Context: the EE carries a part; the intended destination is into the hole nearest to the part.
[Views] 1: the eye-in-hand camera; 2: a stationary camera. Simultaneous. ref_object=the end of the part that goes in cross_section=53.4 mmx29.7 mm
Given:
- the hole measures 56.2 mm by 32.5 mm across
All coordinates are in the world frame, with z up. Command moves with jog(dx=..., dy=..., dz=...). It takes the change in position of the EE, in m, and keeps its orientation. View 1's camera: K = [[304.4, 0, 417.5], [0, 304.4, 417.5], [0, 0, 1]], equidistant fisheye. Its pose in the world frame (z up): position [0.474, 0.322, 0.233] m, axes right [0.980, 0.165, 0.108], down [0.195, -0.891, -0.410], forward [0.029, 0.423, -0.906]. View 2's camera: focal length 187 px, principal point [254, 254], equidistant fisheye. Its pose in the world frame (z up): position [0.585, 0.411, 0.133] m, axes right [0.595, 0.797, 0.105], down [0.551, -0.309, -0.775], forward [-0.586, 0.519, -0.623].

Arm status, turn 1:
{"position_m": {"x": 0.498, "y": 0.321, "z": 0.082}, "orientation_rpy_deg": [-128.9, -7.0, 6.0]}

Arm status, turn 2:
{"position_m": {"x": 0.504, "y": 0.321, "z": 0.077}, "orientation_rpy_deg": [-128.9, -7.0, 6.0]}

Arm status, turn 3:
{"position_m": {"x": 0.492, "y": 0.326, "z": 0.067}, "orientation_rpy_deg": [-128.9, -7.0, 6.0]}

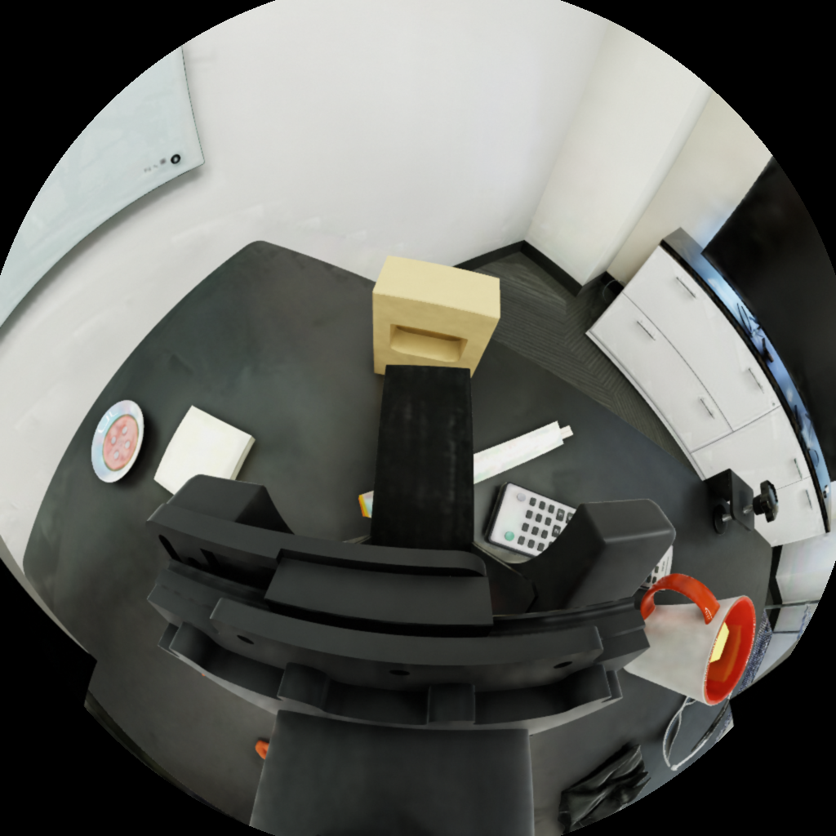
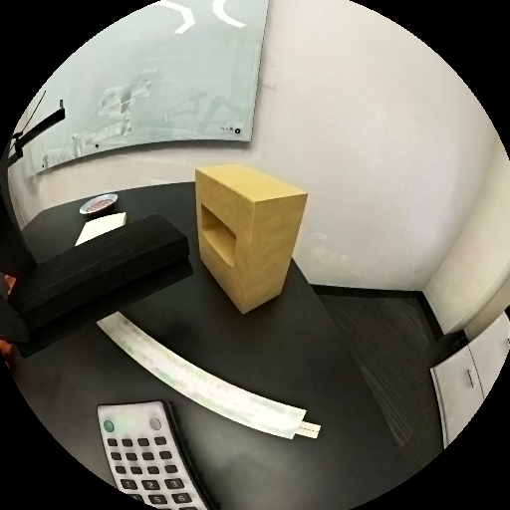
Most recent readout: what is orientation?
[-128.9, -7.0, 6.0]
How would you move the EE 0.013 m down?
jog(dx=0.000, dy=0.000, dz=-0.013)
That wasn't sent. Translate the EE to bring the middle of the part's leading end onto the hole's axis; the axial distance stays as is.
jog(dx=-0.005, dy=0.000, dz=-0.008)
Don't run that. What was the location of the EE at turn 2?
{"x": 0.504, "y": 0.321, "z": 0.077}
